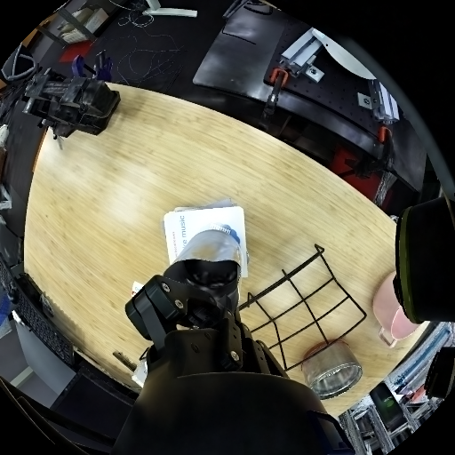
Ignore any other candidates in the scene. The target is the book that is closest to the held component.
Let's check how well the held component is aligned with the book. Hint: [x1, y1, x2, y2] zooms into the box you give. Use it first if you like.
[100, 170, 290, 360]
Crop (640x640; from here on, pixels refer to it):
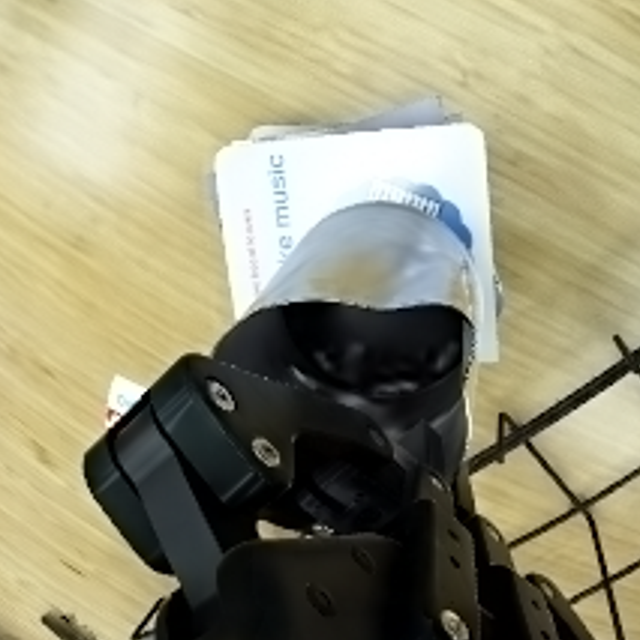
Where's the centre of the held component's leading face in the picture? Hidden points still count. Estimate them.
[379, 302]
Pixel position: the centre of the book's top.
[353, 256]
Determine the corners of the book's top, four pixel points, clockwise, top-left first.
[210, 146], [483, 121], [500, 363], [244, 371]
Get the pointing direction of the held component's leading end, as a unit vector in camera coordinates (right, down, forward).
[0.07, -0.17, 0.98]
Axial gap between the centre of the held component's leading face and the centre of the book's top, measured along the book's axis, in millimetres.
Can't tell exactly from this far: roughly 0 to 7 mm. A closer look would settle it.
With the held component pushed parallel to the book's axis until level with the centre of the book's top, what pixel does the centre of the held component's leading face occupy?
[380, 300]
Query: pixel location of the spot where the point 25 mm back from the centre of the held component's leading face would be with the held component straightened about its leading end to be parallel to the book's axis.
[368, 325]
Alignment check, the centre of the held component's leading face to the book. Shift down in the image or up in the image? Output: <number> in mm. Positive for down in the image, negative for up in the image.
-16
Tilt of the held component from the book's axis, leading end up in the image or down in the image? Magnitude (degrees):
1 degree up
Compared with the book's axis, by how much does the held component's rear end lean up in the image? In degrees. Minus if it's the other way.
-1
